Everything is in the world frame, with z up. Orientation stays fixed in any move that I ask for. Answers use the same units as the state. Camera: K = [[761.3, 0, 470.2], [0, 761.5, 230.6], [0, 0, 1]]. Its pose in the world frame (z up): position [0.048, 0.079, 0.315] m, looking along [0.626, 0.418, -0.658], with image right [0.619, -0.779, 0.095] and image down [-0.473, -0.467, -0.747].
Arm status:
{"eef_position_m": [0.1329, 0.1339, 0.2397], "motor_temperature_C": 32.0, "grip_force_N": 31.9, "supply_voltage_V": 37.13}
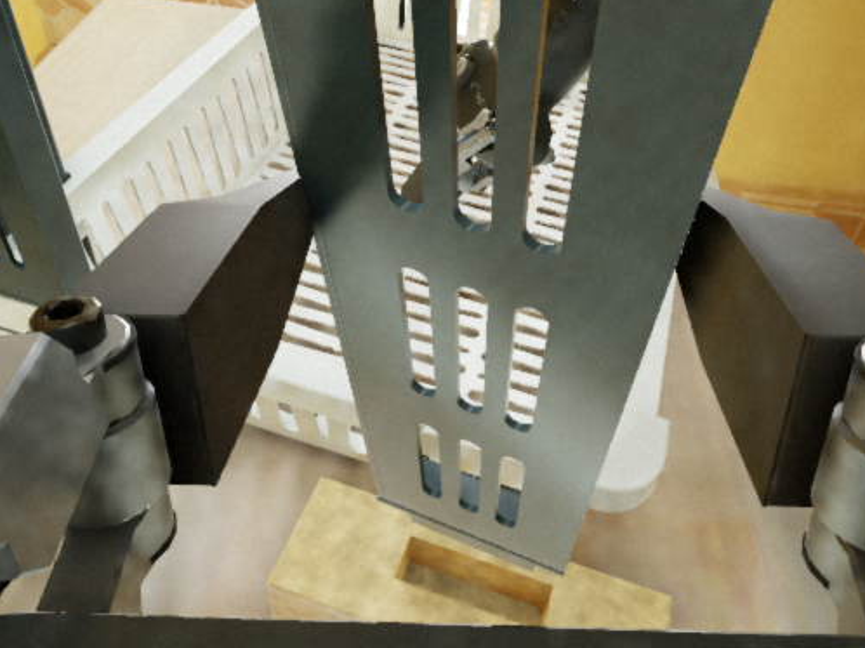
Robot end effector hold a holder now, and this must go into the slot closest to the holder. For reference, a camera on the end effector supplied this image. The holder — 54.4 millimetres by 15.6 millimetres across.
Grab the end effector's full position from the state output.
[0.1329, 0.1339, 0.2397]
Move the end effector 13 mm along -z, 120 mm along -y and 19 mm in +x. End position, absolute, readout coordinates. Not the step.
[0.1519, 0.0139, 0.2267]
